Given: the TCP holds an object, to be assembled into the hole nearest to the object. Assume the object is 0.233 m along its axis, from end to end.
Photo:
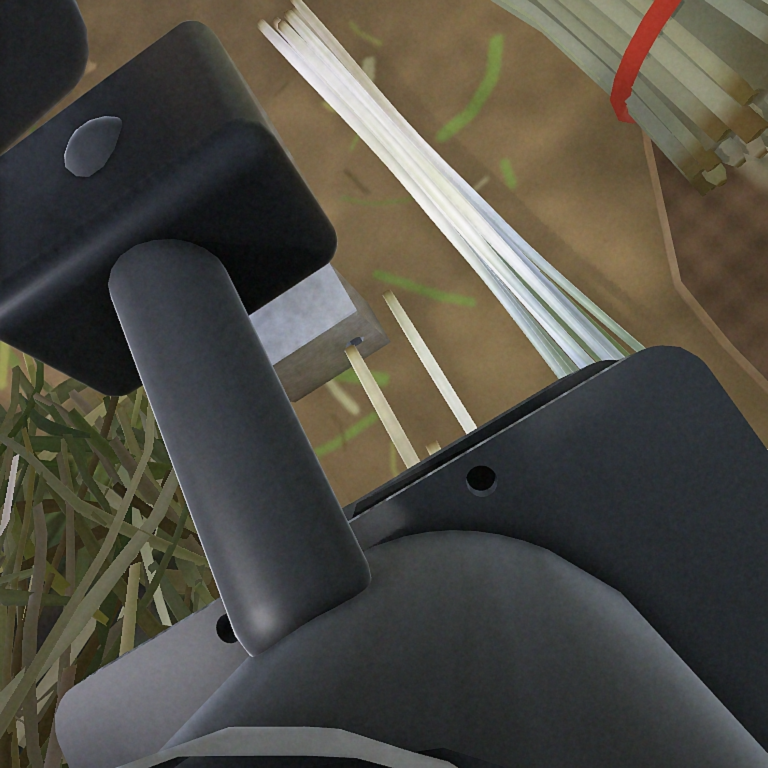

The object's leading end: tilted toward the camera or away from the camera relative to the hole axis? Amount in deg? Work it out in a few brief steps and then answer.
Leading end at (349, 347)
30 mm back along its center line: (391, 420)
If it were straight, that would be at (390, 420)
The difference has a component of 0.2 px away from the camera
At about 0.54 px/mm, that's 0.2 / 0.54 = 0.4 mm
Its back end leans asin(0.4 / 30) = 1° that way, so its leading end points toward the camera
=> toward, 1°
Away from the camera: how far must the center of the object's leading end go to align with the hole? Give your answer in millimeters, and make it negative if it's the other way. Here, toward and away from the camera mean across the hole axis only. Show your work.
Leading end at (349, 347), hole at (354, 342)
Gap along the axis ≈ 2.3 mm
Pushed straight in, it lands at (346, 342)
Its miss has a component of 4.4 px toward the camera
Scale that way ≈ 0.98 px/mm
Offset = 4.4 / 0.98 = 4.5 mm
=> 4.5
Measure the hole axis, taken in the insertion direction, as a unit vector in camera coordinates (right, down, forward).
[-0.48, -0.84, 0.25]
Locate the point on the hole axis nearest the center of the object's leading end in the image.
(357, 347)
